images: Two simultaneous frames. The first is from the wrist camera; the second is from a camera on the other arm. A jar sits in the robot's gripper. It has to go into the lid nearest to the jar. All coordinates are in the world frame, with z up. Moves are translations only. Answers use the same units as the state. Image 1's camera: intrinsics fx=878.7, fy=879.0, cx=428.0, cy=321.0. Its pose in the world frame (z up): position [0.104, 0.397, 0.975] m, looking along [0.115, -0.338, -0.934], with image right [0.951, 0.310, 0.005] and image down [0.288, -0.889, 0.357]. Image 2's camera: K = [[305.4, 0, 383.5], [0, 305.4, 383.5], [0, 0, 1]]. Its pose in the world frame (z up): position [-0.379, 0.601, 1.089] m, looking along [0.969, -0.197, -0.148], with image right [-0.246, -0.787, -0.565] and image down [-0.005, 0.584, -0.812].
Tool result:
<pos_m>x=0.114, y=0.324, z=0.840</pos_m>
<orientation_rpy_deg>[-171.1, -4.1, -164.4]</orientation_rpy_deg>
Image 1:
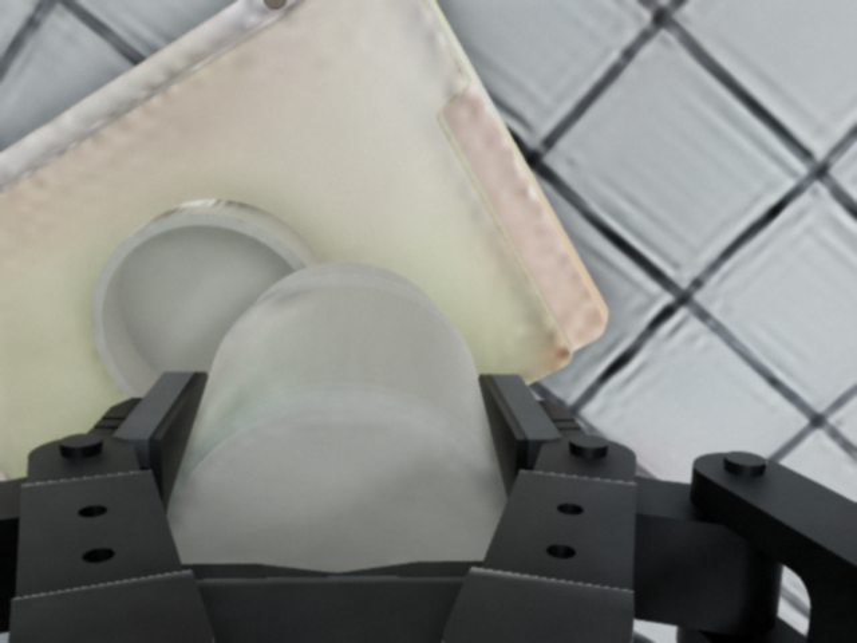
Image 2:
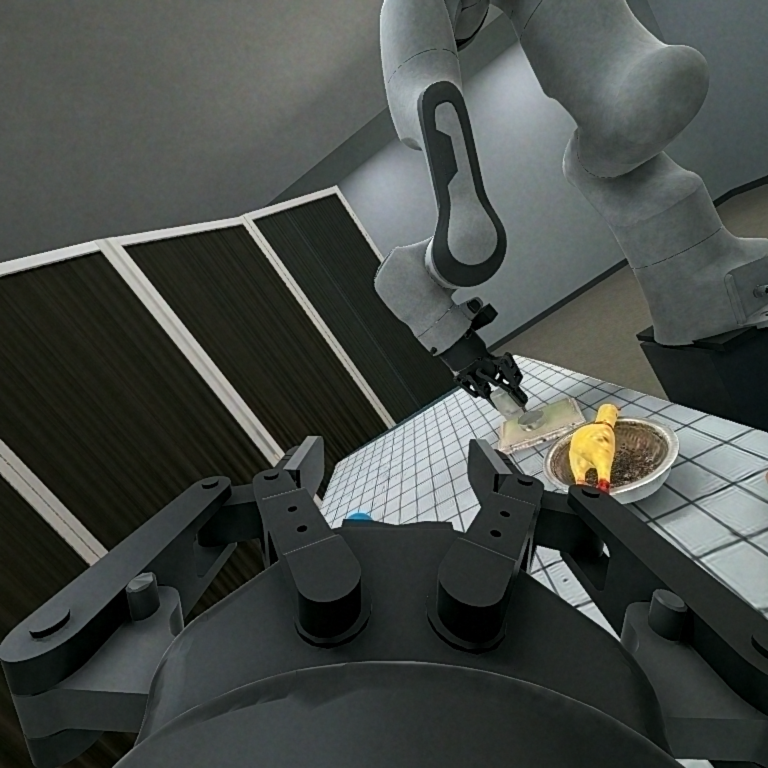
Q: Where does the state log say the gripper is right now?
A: x=0.114, y=0.324, z=0.840
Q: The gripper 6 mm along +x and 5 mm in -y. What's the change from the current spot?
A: x=0.006, y=-0.005, z=0.000
